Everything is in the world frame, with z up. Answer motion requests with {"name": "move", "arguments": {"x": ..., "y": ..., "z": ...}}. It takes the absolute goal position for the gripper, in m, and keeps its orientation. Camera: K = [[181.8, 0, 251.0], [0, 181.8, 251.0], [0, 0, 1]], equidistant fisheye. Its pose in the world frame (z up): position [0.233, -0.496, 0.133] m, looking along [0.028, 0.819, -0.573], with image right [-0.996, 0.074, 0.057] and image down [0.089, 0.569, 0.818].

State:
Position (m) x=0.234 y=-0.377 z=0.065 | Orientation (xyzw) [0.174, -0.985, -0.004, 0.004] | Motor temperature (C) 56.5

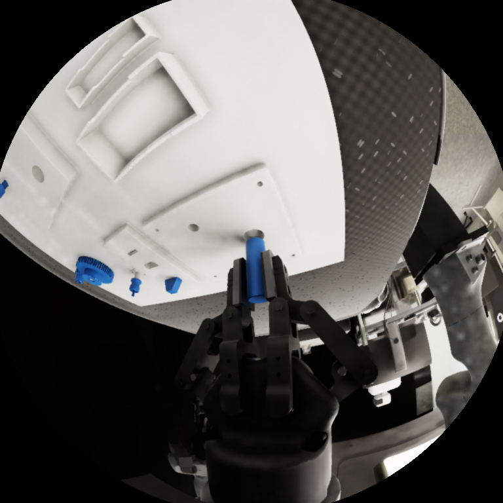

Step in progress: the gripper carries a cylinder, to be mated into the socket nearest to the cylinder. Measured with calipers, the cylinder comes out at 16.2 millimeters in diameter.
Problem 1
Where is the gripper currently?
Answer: x=0.234 y=-0.377 z=0.065
